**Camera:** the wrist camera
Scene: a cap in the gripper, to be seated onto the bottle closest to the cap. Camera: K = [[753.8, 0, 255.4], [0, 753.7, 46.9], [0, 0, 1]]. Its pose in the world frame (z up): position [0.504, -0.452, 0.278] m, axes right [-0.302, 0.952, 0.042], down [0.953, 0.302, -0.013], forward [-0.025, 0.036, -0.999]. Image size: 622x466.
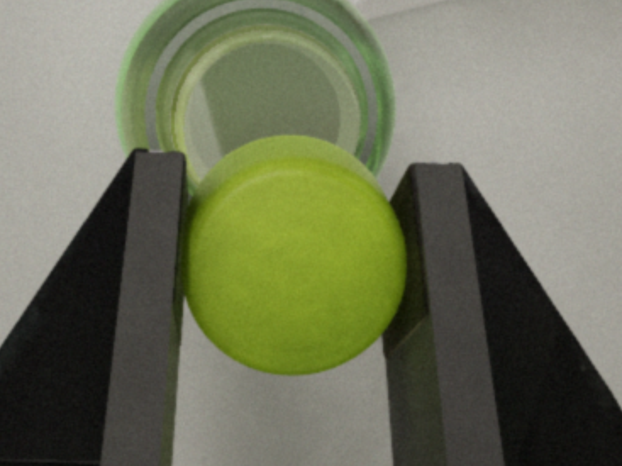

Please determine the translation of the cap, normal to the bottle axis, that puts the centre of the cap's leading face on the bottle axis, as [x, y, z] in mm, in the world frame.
[-13.9, -6.7, 0.0]
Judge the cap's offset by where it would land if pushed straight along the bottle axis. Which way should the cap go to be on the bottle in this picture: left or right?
left
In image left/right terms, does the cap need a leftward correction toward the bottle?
Yes
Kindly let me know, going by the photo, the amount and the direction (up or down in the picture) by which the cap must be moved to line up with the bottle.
Up, 15 mm
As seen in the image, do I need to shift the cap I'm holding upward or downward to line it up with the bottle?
upward
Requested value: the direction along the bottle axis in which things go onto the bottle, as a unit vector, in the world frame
[0.00, 0.00, -1.00]
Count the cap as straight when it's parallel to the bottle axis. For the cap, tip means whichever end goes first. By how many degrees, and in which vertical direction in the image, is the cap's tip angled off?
8° up
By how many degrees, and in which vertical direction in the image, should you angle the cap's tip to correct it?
8° down
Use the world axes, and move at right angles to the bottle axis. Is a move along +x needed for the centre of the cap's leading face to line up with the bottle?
No
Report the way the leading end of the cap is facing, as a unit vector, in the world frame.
[-0.13, -0.03, -0.99]
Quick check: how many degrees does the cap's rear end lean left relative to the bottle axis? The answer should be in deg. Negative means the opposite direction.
0
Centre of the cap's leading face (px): (288, 237)
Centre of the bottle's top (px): (271, 128)
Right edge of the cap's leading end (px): (392, 236)
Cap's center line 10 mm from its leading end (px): (294, 265)
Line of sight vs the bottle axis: 7°
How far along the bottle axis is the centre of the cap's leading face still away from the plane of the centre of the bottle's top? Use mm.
Hard to tell when looking along the axis: probably 0 to 7 mm. A look from the side would settle it.
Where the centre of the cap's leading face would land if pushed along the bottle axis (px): (286, 233)
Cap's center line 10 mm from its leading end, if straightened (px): (294, 255)
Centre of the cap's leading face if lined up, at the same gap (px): (272, 130)
